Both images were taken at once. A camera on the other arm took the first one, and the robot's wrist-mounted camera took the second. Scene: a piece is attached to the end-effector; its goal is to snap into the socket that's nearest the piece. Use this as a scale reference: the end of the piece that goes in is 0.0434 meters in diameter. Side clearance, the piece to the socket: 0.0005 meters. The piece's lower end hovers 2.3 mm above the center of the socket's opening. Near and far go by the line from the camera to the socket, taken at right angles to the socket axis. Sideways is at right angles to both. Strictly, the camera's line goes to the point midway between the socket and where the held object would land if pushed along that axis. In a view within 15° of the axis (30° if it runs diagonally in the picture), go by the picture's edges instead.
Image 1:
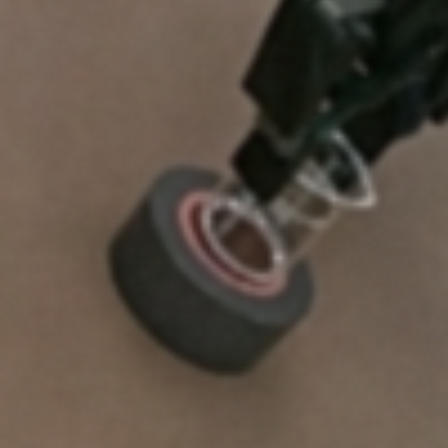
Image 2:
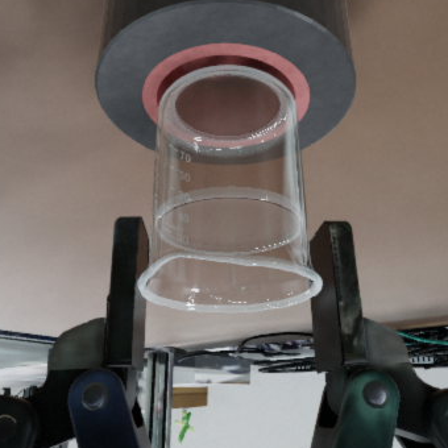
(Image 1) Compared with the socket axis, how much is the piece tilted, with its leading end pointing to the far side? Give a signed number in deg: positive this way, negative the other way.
1

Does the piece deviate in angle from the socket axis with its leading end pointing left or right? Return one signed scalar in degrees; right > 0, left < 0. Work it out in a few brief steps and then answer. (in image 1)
Leading end at [239, 242]
50 mm back along its center line: [304, 168]
If it were straight, that would be at [303, 166]
The difference has a component of 2.5 px right
At about 2.64 px/mm, that's 2.5 / 2.64 = 0.9 mm
Its tail end leans asin(0.9 / 50) = 1° that way, so its leading end points left
Final answer: -1

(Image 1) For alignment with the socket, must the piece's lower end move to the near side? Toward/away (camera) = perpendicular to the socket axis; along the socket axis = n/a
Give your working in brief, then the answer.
Image 1: leading end at [239, 242], socket at [234, 242]
Image 2: leading end at [228, 106], socket at [226, 104]
Let g be the gap along the axis, d the offset away from image 1's camera, and s the offset to the right in image 1
s ≈ 1.7 mm
In image 1 it looks 1.3 mm out along the axis: 0.83 g + 0.56 d = 1.3
In image 2 it looks 0.5 mm across the axis (right is positive): -0.95 d - 0.32 s = 0.5
Solving: g = 2.3 mm, d = -1.1 mm
Final answer: no

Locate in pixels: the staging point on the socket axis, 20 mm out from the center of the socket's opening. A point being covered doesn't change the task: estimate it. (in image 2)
[226, 158]

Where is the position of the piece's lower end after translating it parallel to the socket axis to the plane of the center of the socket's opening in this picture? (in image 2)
[228, 100]

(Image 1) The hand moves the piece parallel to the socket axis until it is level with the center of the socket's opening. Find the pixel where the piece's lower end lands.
[237, 246]
